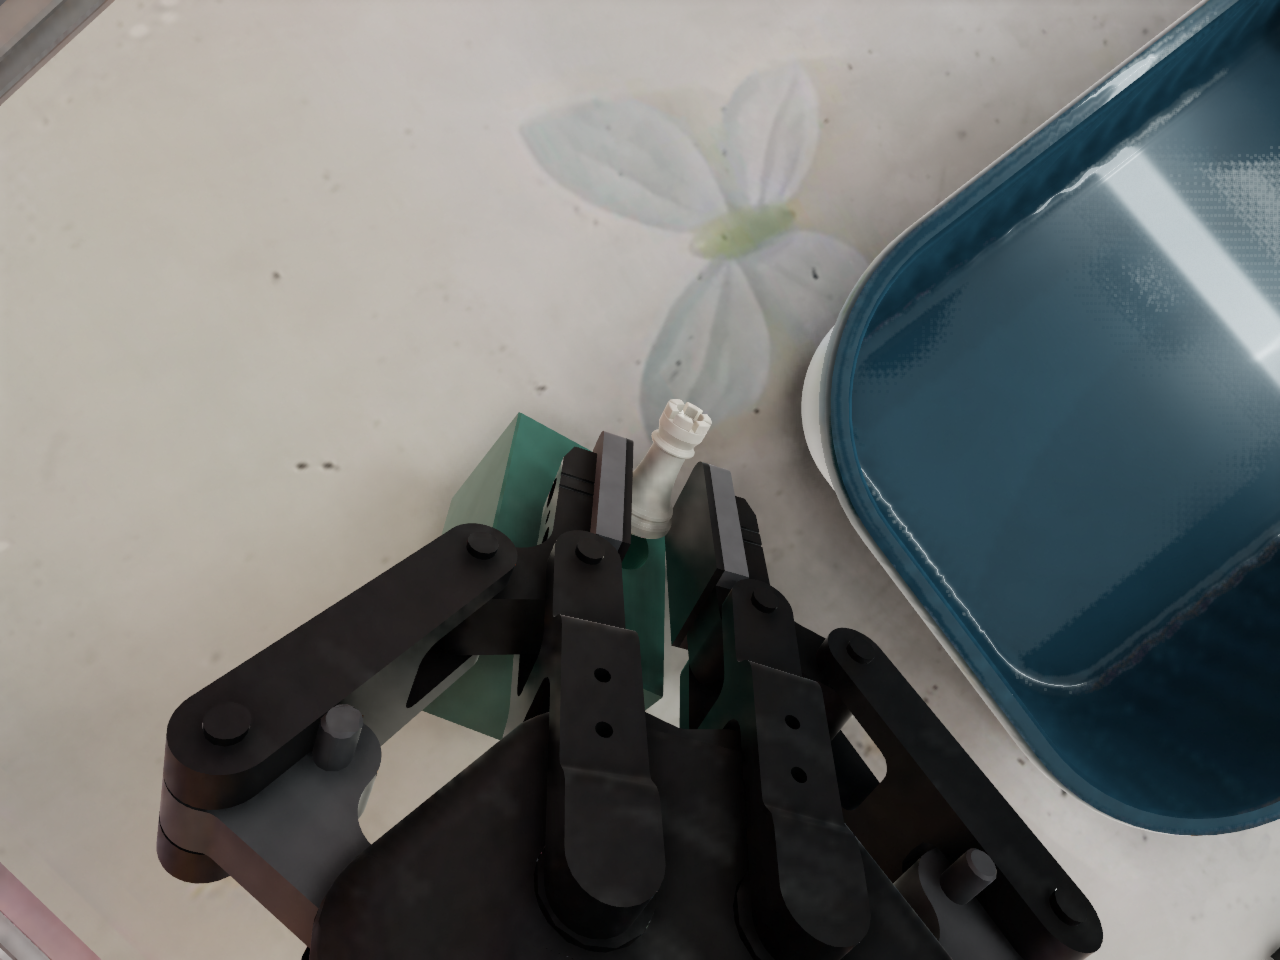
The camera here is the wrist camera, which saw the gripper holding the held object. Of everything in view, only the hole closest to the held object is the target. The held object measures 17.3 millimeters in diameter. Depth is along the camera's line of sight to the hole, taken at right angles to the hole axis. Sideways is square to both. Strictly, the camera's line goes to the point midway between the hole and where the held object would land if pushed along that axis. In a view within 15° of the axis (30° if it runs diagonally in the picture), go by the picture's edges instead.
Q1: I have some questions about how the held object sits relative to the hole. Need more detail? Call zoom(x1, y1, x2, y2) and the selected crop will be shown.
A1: zoom(490, 380, 770, 660)
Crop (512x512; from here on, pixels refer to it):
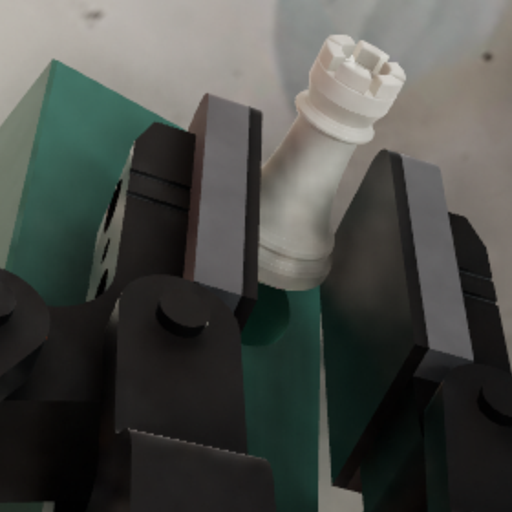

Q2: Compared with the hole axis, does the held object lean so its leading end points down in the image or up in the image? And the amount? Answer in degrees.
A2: down, 14.4°

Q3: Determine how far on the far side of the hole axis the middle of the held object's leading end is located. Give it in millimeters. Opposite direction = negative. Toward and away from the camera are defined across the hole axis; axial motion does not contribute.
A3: -3

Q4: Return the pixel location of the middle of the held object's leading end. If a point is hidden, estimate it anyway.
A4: x=262, y=249

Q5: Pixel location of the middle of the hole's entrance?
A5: x=231, y=285

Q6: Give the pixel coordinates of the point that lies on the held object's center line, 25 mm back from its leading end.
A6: x=351, y=85

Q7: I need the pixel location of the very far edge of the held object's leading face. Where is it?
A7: x=287, y=227

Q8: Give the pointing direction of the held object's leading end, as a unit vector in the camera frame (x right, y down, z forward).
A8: [-0.43, 0.79, 0.44]

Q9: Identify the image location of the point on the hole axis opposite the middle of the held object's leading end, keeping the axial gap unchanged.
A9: x=273, y=242

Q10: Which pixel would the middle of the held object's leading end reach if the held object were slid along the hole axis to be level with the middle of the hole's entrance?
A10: x=219, y=292
